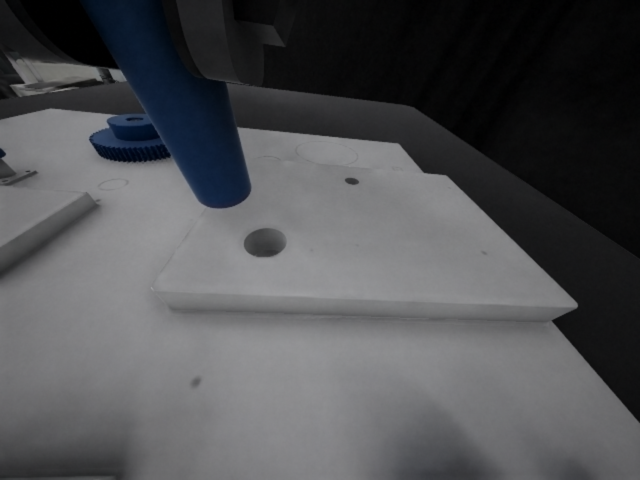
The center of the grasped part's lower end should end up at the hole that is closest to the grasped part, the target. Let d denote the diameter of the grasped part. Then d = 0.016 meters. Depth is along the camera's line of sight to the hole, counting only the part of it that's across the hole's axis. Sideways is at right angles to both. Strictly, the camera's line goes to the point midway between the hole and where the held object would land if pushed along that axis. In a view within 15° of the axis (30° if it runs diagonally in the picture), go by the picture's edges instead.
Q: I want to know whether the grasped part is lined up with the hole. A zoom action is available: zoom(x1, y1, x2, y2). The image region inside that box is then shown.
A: zoom(80, 0, 450, 370)
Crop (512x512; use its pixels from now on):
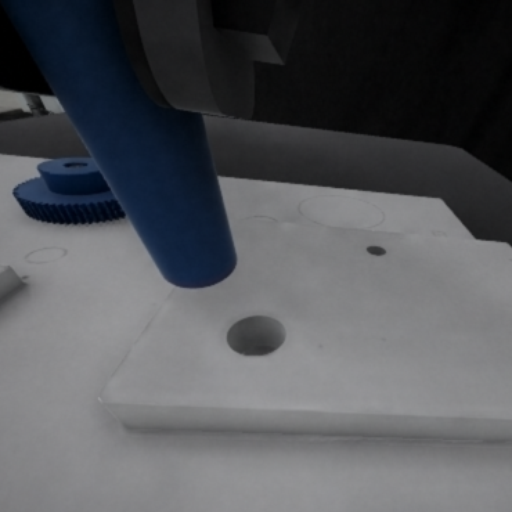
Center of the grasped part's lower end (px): (200, 262)
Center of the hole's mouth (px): (257, 334)
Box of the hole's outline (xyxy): [226, 315, 286, 355]
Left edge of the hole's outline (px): (226, 339)
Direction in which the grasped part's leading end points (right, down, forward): [-0.10, 0.54, 0.84]
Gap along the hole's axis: 24.8 mm
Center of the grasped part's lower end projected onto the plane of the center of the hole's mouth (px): (221, 340)
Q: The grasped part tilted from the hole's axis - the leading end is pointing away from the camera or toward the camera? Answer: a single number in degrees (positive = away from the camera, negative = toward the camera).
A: 13
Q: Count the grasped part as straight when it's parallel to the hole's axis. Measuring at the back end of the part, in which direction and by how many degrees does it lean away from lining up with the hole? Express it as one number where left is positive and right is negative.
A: +4°
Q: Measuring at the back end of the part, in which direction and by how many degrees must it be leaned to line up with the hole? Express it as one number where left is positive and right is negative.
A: -4°
